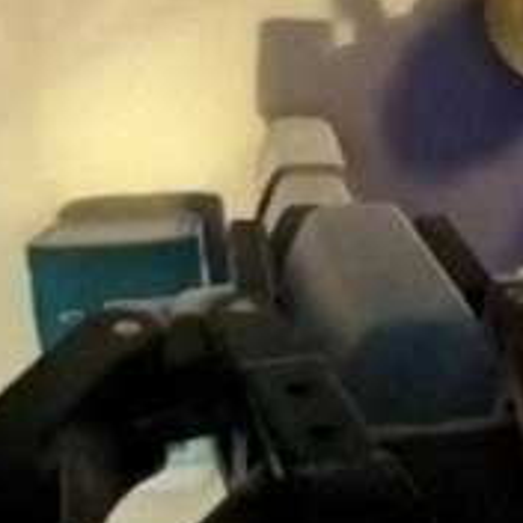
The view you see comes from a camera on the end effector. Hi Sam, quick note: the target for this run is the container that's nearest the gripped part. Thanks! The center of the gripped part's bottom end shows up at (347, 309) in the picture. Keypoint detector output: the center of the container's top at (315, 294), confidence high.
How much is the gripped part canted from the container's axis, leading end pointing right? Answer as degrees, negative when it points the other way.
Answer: -6.4
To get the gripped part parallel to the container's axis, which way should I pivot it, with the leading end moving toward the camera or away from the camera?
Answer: away
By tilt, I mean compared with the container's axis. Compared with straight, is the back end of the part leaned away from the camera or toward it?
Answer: Away from the camera
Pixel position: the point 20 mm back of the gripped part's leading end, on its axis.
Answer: (371, 365)
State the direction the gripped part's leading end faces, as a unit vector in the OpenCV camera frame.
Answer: [-0.04, -0.28, 0.96]
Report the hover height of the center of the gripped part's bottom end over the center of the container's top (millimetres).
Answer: 12.5
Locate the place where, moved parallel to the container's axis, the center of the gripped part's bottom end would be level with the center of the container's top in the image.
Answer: (342, 286)
